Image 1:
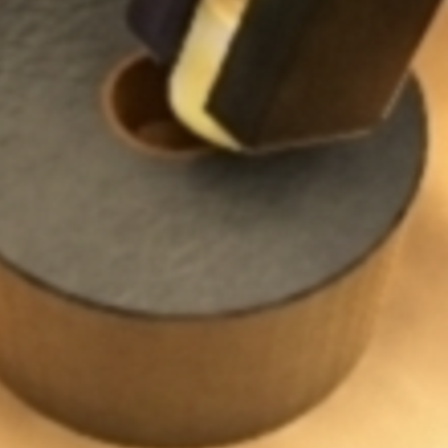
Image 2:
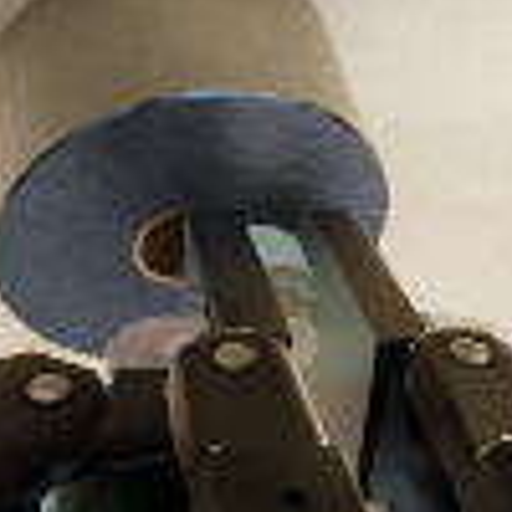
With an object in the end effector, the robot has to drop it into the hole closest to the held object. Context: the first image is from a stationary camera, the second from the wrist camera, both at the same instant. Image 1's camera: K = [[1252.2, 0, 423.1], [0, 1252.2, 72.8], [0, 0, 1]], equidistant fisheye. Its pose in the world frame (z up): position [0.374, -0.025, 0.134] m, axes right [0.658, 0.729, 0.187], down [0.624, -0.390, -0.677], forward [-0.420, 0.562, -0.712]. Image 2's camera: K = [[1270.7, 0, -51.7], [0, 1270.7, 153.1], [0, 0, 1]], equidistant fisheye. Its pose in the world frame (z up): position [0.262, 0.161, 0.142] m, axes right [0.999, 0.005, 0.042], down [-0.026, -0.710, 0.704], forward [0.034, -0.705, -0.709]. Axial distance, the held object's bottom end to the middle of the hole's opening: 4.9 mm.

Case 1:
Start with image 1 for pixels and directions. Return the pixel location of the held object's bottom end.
(227, 115)

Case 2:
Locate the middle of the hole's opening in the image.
(177, 98)

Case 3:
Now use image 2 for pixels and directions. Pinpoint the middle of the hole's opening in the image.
(192, 245)

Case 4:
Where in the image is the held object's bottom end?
(257, 267)

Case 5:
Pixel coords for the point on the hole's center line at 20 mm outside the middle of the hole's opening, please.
(218, 362)

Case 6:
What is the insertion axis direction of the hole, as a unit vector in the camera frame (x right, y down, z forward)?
[-0.04, -0.70, 0.71]

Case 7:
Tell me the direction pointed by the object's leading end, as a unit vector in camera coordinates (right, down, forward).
[0.04, -0.38, 0.92]

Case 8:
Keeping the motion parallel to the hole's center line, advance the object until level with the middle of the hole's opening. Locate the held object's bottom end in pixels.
(250, 240)

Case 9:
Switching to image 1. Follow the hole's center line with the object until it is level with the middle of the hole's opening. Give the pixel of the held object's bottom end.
(224, 145)

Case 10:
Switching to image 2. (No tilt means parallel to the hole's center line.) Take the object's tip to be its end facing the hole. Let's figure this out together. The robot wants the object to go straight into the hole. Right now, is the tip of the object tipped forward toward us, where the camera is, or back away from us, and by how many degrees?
Back away from us, 22.8 degrees.

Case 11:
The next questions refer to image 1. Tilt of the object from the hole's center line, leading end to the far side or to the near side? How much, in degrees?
18.3° to the near side

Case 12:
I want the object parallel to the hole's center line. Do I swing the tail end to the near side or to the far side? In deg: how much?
18.3° to the near side

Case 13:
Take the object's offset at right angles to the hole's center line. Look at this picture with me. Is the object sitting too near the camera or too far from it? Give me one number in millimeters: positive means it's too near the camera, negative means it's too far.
+6.0 mm

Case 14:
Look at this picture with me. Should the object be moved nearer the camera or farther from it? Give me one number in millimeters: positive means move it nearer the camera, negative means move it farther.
-6.0 mm

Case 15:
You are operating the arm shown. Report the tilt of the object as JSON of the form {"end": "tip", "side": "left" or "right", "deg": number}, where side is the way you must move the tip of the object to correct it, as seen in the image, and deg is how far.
{"end": "tip", "side": "right", "deg": 14.1}
